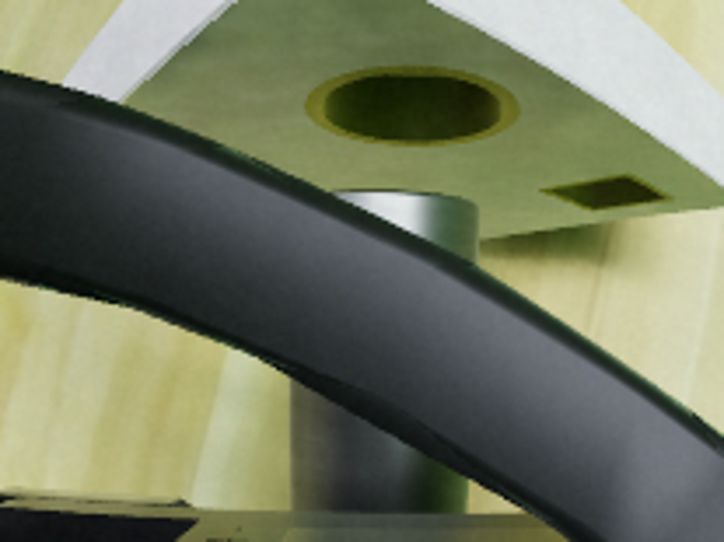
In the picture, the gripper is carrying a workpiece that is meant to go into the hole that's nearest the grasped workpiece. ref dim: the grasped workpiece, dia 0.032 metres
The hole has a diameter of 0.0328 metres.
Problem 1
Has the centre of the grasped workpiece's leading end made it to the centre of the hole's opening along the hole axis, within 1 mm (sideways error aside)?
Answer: no
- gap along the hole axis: 0.0182 m
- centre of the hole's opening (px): [412, 111]
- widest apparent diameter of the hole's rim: 182 px
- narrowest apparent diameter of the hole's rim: 68 px

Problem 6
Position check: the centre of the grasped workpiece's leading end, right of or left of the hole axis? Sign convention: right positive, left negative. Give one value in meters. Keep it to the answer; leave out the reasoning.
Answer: -0.0043

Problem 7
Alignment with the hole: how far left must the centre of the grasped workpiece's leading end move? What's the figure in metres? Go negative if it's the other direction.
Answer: -0.0043
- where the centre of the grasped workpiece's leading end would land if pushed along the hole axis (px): [388, 104]
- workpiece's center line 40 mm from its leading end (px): [380, 433]
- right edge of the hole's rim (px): [502, 115]

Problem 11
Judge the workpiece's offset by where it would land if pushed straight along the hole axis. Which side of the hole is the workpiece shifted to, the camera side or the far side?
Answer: The camera side, 3.0 mm.
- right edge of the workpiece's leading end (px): [479, 205]

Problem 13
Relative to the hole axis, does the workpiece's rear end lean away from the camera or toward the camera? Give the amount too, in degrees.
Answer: away, 7.5°

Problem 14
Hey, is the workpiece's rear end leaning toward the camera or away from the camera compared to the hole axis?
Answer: away
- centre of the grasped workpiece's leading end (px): [386, 202]
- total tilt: 7.5°
